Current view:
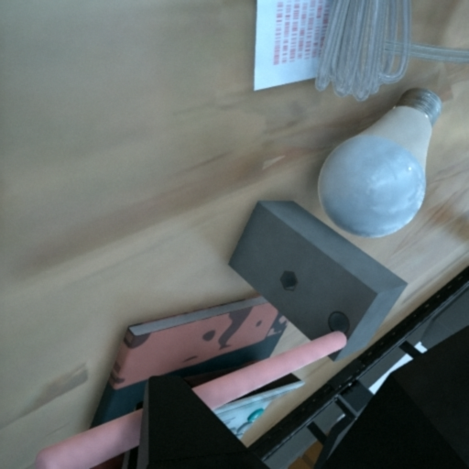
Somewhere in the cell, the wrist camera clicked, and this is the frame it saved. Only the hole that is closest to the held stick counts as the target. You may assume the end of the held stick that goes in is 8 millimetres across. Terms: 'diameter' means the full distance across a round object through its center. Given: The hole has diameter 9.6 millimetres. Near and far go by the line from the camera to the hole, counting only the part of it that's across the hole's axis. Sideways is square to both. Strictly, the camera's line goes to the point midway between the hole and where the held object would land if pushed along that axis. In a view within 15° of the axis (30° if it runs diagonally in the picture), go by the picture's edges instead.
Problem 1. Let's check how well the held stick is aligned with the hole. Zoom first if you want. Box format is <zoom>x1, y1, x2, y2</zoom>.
<zoom>300, 300, 400, 400</zoom>
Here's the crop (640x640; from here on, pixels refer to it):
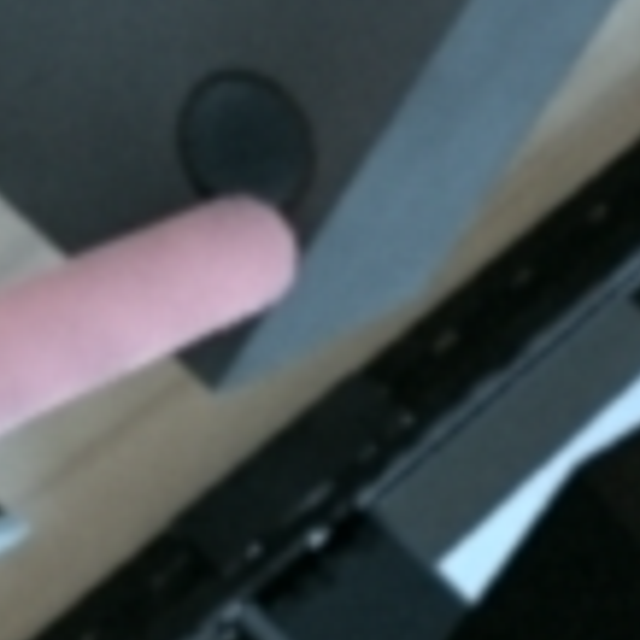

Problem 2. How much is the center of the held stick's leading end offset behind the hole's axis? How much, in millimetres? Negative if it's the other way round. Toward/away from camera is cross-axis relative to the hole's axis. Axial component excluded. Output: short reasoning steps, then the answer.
Leading end at (256, 246), hole at (245, 146)
Gap along the axis ≈ 7.2 mm
Pushed straight in, it lands at (303, 225)
Its miss has a component of 20.5 px toward the viewer
Scale that way ≈ 11.45 px/mm
Offset = 20.5 / 11.45 = 1.8 mm
So: -1.8

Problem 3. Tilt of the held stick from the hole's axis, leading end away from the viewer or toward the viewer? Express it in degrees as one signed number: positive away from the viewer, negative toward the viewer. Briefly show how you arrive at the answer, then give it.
If it were straight, the held stick would be seen about 32° from end-on
It's seen about 32° from end-on
Its tail end leans 32 - 32 = 0°
So: 0

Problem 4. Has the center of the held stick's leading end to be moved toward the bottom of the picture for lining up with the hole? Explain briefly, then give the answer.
Leading end at (256, 246), hole at (245, 146)
Gap along the axis ≈ 7.2 mm
Pushed straight in, it lands at (303, 225)
Its miss has a component of 95.6 px toward the bottom of the picture
Scale that way ≈ 13.82 px/mm
Offset = 95.6 / 13.82 = 6.9 mm
So: no

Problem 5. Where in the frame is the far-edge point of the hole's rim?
(194, 167)

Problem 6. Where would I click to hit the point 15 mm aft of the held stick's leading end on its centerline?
(150, 292)

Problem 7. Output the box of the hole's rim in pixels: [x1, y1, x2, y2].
[187, 82, 304, 210]

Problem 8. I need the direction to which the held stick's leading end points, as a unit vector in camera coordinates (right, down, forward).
[0.66, -0.04, 0.75]

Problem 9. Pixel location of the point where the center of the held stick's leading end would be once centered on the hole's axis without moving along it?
(196, 164)

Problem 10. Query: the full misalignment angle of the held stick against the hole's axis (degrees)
0
